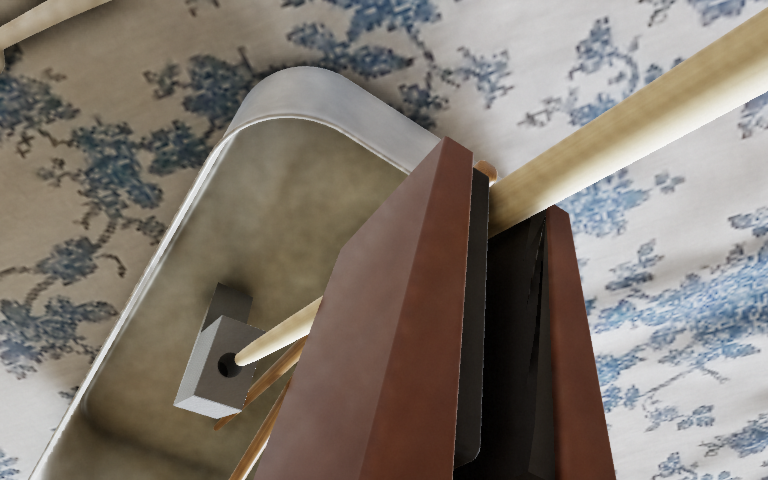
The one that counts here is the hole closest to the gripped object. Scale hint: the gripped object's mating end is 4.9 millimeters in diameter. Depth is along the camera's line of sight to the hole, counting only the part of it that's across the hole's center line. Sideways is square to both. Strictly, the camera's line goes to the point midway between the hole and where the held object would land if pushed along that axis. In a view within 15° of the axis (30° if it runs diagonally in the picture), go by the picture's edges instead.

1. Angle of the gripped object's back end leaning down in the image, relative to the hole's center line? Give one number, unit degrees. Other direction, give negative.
-1

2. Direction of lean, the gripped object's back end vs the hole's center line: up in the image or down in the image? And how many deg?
up, 1°

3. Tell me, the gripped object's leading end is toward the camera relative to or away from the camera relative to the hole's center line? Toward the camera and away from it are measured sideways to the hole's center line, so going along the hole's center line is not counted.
toward

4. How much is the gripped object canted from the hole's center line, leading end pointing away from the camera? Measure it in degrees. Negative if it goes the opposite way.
1

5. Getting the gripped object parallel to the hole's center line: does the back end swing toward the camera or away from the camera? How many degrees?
away, 1°
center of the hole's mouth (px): (230, 365)
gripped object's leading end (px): (240, 359)
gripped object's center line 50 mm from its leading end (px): (302, 323)
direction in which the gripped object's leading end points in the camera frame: [-0.47, 0.33, 0.82]
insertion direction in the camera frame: [-0.49, 0.32, 0.81]
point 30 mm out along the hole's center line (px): (259, 348)
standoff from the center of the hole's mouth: 20.7 mm
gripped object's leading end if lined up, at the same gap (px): (249, 354)
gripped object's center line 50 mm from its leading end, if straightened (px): (306, 323)
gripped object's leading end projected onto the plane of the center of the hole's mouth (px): (221, 370)
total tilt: 1°
